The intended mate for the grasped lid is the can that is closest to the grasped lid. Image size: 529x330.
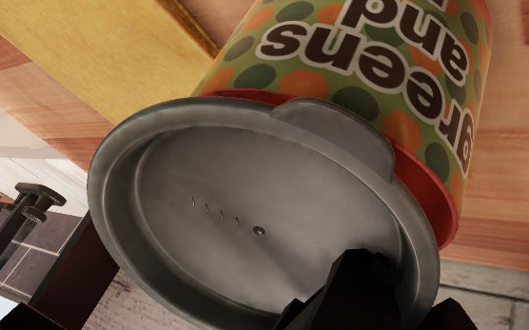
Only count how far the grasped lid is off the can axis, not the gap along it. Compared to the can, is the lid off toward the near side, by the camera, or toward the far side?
Toward the near side, 2.8 mm.
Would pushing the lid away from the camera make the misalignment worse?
No
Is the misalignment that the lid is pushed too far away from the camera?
No
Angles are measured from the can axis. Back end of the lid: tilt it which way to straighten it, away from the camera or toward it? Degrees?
Away from the camera, 21°
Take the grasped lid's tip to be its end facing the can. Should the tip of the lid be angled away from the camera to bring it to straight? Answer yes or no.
no
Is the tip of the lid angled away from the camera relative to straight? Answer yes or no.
yes
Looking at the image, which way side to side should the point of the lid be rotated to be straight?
Right
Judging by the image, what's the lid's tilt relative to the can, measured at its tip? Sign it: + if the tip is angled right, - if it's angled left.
-2°
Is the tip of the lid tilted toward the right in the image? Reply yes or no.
no
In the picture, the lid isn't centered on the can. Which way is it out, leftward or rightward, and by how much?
Leftward, 4.7 mm
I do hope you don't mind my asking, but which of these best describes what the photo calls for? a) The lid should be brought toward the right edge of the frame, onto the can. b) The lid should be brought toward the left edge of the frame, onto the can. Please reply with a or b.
a
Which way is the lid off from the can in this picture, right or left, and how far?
Left, 4.7 mm
